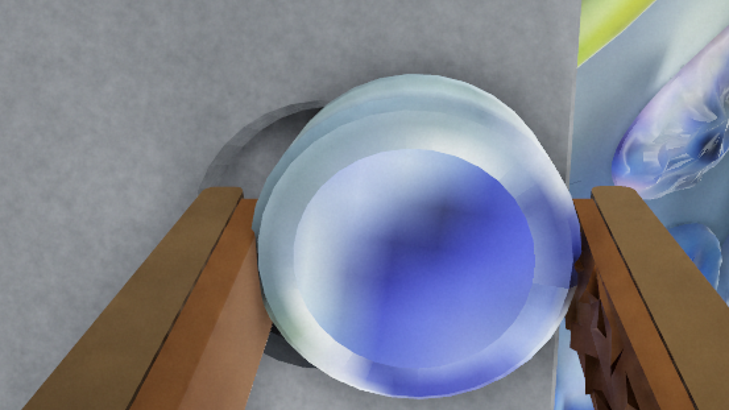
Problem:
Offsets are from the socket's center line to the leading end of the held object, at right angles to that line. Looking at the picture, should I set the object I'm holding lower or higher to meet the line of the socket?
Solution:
lower
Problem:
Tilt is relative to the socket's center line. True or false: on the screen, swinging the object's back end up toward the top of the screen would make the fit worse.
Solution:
False
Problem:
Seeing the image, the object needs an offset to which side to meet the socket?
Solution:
The left
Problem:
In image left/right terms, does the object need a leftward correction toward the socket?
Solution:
Yes
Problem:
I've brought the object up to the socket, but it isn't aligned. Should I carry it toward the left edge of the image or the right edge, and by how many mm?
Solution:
The left edge, 11.3 mm
